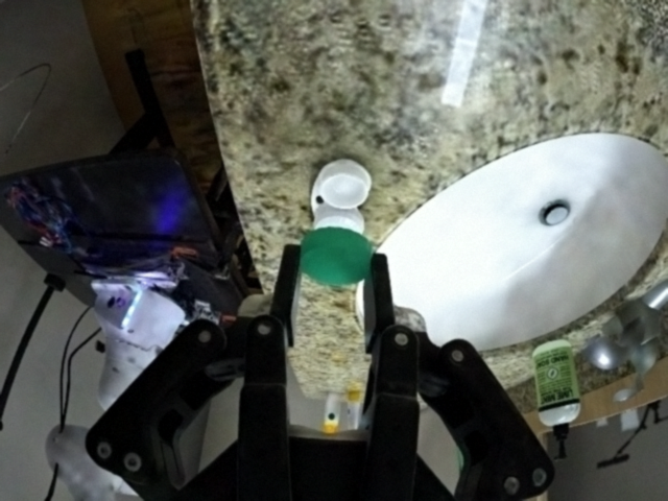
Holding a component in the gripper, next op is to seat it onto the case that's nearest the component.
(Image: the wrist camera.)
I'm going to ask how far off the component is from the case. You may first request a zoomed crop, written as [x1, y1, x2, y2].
[270, 140, 450, 320]
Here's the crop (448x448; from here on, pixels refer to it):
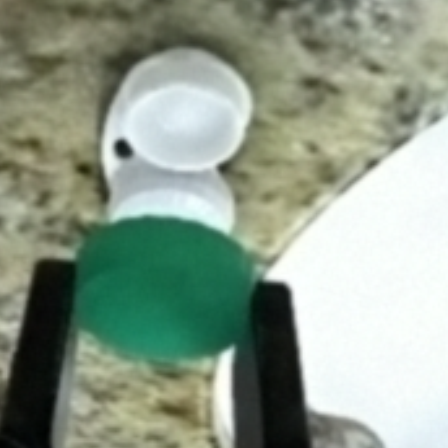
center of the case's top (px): [182, 128]
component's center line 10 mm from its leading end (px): [159, 323]
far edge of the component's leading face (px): [160, 325]
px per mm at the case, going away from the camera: 3.3
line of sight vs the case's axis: 43°
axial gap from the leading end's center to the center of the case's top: 45.8 mm
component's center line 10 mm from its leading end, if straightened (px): [160, 324]
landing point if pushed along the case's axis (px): [185, 100]
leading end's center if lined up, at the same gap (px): [163, 302]
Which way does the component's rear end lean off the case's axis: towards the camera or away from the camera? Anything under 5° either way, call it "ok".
ok
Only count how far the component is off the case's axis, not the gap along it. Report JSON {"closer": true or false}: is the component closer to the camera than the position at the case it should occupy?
{"closer": true}
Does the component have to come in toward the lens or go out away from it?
out
